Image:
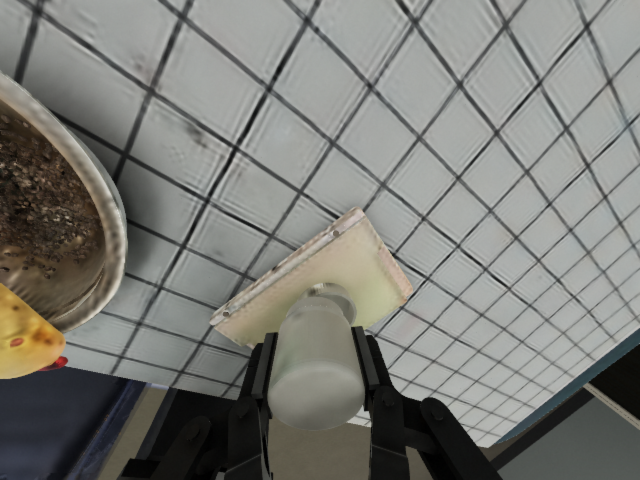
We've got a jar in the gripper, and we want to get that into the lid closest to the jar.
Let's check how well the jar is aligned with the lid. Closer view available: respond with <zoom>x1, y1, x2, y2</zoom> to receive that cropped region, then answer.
<zoom>210, 270, 390, 450</zoom>
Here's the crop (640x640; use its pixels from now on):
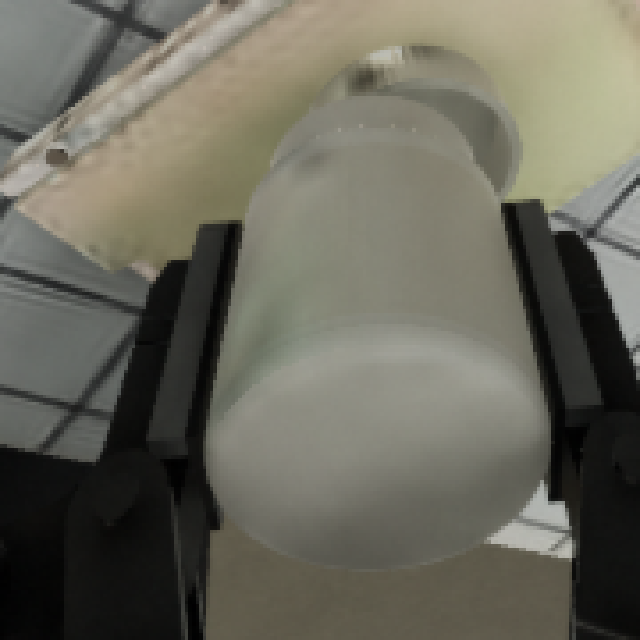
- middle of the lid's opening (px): (416, 170)
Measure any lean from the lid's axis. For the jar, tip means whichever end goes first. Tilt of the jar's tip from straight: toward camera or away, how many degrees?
Away, 3°
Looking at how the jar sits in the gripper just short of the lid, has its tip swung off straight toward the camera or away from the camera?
Its tip has swung 3° away from the camera.
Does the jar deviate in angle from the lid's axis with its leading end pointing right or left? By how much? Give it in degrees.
right, 7°
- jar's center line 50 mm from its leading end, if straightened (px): (426, 442)
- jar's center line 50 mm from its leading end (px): (379, 441)
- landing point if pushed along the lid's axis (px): (369, 163)
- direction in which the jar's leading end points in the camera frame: [-0.04, -0.35, 0.93]
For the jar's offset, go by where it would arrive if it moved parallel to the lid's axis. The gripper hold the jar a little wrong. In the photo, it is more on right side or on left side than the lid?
Left side
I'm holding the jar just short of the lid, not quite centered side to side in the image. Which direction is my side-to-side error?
Leftward.
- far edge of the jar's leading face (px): (392, 257)
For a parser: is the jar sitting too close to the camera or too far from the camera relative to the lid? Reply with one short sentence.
It is too close to the camera.
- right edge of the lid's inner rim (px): (512, 143)
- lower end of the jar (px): (373, 180)
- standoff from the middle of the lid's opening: 0.48 cm
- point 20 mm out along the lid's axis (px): (437, 247)
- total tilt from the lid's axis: 8°
